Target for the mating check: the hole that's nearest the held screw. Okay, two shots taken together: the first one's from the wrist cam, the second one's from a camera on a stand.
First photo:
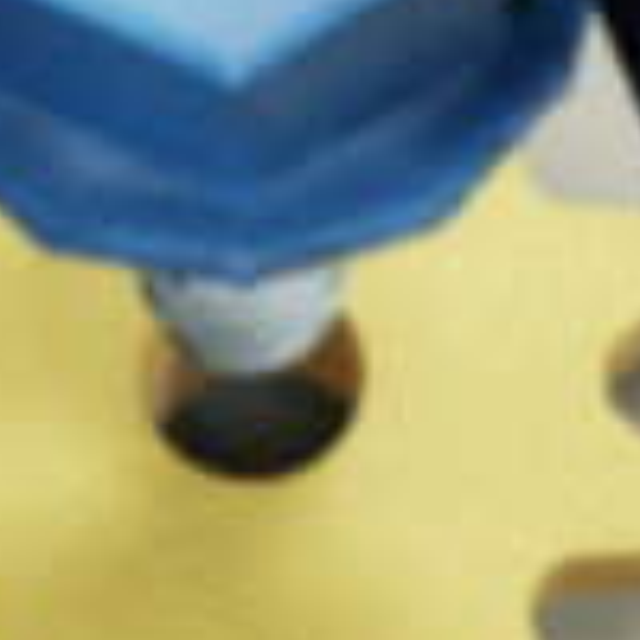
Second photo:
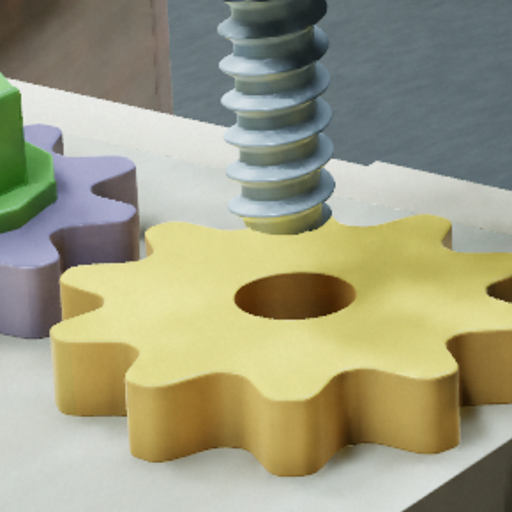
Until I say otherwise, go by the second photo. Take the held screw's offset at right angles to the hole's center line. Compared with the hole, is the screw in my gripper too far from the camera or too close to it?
It's too close to the camera.

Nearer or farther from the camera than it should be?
nearer

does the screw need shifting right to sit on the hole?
yes
